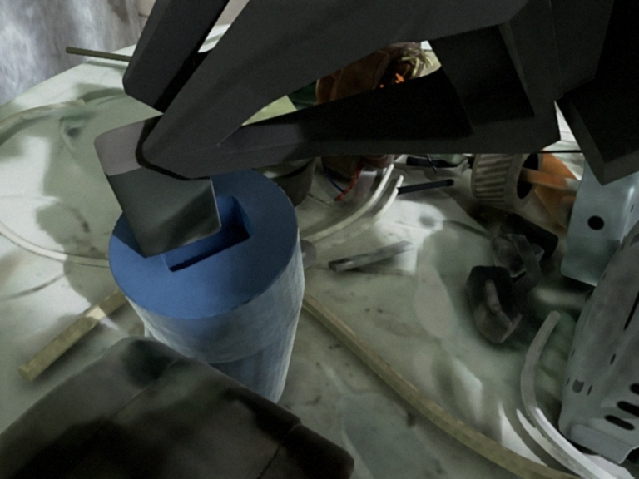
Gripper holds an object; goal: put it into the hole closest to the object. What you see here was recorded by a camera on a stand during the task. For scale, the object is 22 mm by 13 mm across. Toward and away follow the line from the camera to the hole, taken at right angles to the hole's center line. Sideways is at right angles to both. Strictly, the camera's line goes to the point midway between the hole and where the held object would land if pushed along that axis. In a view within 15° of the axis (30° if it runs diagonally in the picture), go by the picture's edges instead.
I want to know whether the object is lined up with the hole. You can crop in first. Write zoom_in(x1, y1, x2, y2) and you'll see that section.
zoom_in(40, 50, 270, 280)
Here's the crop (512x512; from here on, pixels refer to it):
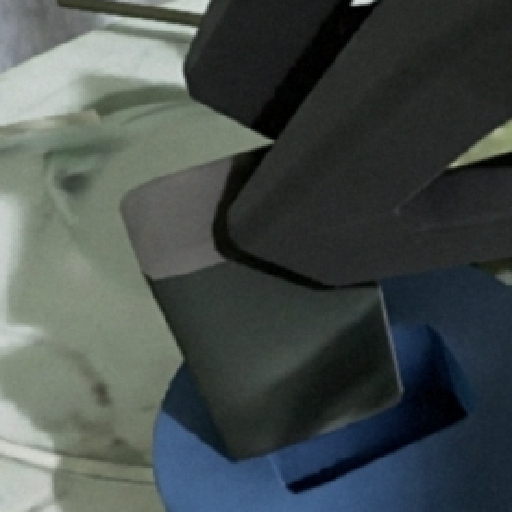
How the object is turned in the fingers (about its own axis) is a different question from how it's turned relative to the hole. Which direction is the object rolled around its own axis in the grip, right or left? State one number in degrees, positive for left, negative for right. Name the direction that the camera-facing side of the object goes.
-10
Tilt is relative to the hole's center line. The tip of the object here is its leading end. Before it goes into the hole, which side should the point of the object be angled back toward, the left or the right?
It should be angled back toward the right.
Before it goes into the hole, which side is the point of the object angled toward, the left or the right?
It's angled toward the left.
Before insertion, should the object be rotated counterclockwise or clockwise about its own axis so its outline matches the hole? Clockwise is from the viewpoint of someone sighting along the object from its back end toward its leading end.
Counterclockwise
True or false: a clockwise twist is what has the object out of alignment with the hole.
True
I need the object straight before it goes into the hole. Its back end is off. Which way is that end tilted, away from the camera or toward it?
Toward the camera.
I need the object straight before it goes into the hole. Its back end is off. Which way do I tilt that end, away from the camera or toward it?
Away from the camera.
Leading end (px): [308, 399]
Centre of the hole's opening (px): [363, 404]
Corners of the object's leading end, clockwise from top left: [207, 390], [374, 332], [409, 408], [237, 472]
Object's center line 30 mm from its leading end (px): [253, 239]
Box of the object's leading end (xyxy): [207, 332, 409, 472]
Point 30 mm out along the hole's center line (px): [300, 237]
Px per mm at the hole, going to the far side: 6.2
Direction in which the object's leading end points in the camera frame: [-0.04, 0.53, 0.84]
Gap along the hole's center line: 2 mm
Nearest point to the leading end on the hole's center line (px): [359, 396]
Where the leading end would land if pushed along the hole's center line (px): [312, 408]
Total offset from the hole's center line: 6 mm
